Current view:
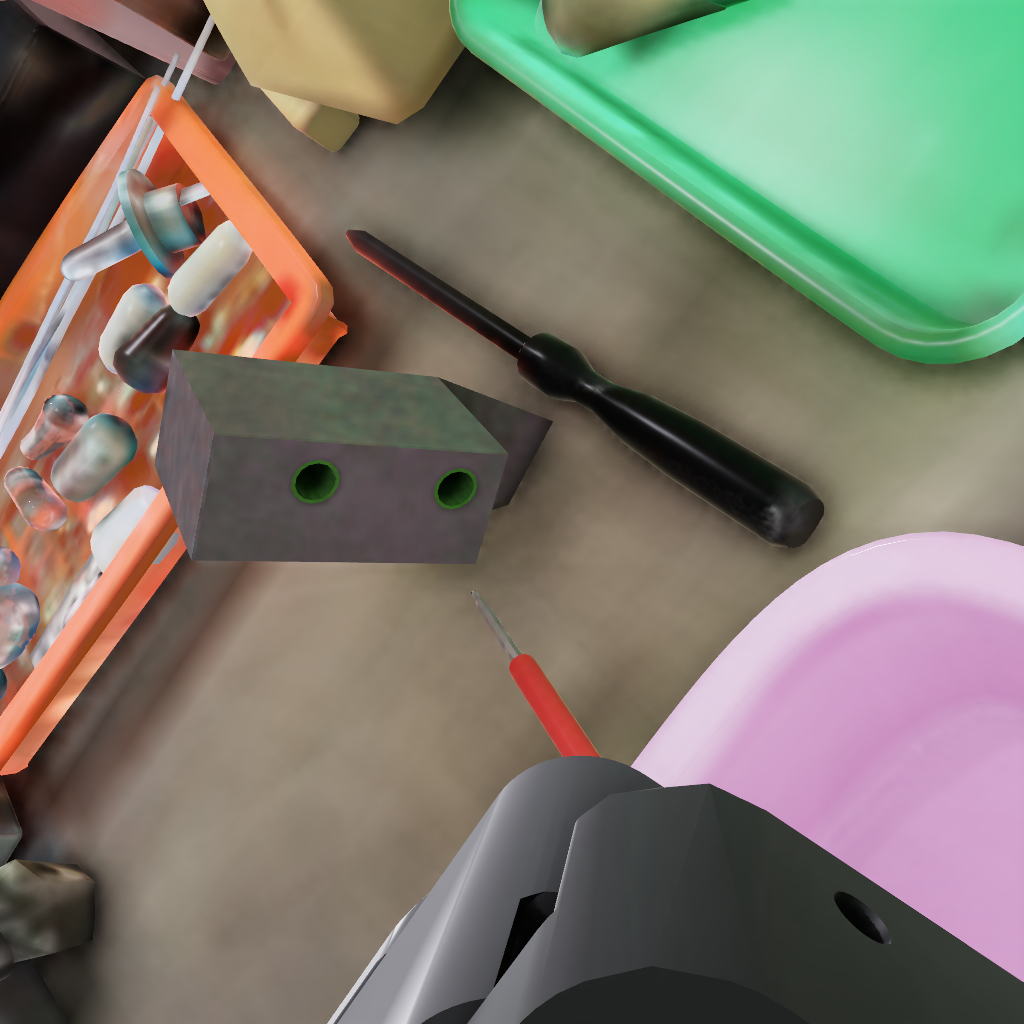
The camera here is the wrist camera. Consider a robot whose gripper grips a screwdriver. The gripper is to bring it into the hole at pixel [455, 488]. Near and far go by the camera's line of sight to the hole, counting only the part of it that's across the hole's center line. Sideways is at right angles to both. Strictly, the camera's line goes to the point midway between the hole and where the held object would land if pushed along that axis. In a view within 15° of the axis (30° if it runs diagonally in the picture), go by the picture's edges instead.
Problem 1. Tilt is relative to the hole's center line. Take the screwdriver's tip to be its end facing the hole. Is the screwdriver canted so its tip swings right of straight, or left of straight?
Right

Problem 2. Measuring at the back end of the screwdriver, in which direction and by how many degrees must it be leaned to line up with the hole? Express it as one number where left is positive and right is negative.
-2°

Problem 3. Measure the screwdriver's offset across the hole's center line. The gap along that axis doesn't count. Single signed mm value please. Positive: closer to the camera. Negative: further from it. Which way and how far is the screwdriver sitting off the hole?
-8.3

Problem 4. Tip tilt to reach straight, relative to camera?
2° toward the camera.

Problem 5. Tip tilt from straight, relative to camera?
2° away from the camera.

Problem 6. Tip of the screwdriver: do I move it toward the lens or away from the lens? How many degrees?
Toward the lens, 2°

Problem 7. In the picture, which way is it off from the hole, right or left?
left

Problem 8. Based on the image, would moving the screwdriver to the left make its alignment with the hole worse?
Yes
